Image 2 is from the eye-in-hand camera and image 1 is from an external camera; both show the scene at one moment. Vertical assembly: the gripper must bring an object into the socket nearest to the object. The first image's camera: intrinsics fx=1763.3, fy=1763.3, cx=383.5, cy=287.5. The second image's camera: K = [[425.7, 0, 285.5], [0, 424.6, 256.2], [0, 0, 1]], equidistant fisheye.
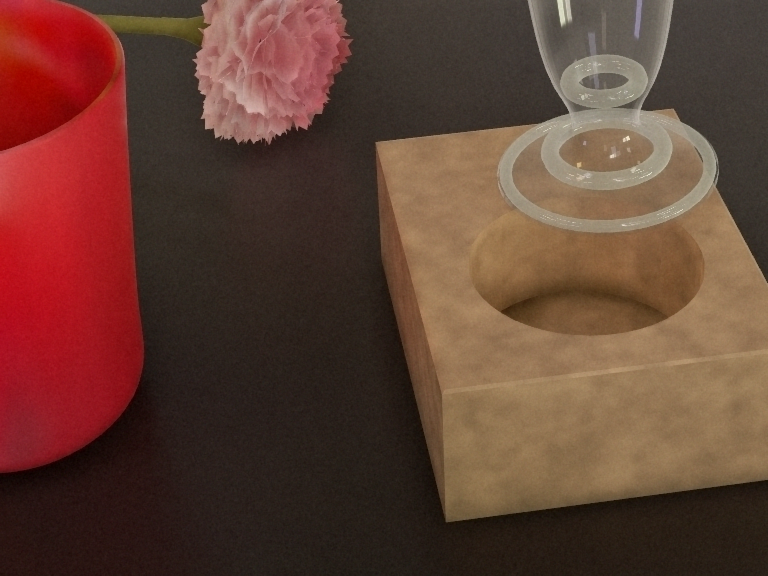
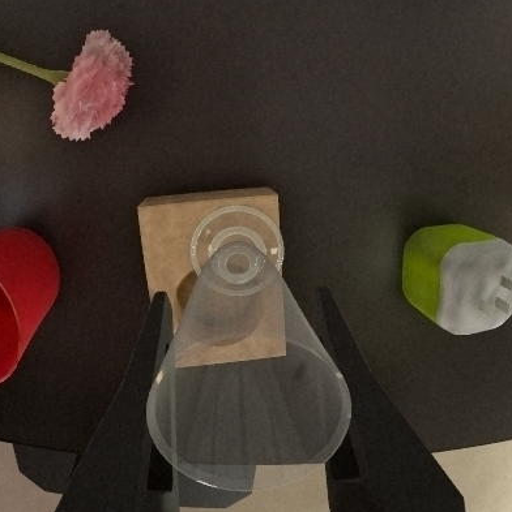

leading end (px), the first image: (607, 173)
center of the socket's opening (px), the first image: (585, 262)
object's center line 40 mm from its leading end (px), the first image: (602, 27)
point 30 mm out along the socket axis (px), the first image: (589, 150)
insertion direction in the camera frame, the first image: [0.04, 0.80, 0.60]
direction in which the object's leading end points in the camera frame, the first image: [0.10, 0.79, 0.60]
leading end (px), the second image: (237, 251)
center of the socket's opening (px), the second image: (219, 305)
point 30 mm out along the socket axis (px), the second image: (221, 328)
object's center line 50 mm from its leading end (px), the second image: (239, 280)
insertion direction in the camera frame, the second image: [-0.19, -0.28, 0.94]
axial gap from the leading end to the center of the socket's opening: 1.8 mm
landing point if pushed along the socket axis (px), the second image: (236, 250)
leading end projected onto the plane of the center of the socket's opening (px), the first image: (606, 179)
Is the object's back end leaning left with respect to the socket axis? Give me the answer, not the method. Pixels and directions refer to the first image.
yes
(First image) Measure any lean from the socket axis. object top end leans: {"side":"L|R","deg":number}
{"side":"L","deg":3}
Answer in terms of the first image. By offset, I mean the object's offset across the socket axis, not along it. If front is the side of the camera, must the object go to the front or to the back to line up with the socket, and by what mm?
To the front, 34.6 mm.
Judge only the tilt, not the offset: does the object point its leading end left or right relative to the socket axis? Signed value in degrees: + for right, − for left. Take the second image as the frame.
3
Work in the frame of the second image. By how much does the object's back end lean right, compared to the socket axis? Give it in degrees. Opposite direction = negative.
-3
